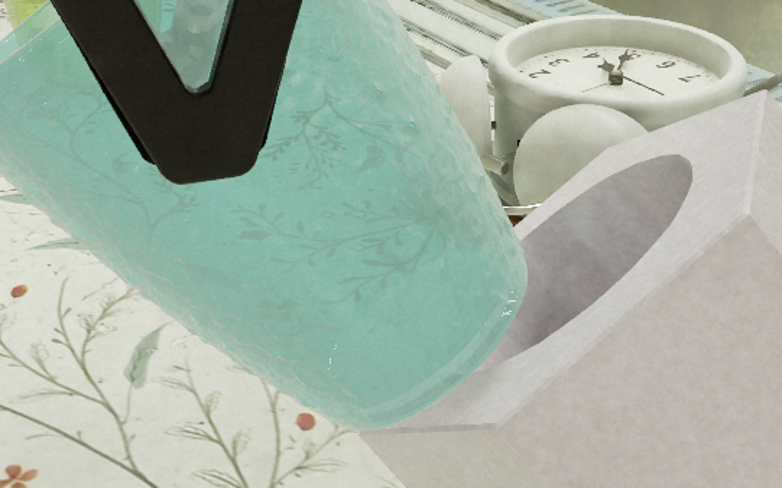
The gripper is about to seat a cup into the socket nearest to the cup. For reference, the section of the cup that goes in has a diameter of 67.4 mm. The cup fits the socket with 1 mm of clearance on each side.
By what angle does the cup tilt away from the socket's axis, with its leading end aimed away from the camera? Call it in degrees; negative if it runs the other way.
10

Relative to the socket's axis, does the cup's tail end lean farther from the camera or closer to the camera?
Closer

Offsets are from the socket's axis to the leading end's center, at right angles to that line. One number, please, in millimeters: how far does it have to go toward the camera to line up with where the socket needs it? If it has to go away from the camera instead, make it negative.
-4 mm

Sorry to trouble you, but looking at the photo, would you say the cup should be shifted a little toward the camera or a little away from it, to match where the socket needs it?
away

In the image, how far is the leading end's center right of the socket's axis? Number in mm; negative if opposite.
-32

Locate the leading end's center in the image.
(429, 335)

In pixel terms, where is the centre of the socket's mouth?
(562, 259)

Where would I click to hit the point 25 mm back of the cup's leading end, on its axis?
(355, 252)

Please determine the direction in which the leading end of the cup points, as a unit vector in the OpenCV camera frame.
[0.58, 0.74, 0.35]

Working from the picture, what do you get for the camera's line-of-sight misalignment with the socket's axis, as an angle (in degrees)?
73

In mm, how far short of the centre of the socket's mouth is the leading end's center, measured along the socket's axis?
8 mm

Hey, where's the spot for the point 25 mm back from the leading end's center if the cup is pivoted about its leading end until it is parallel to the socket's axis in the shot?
(352, 248)

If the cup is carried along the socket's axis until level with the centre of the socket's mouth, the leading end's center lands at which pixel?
(451, 362)

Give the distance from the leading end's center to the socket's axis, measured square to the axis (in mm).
33
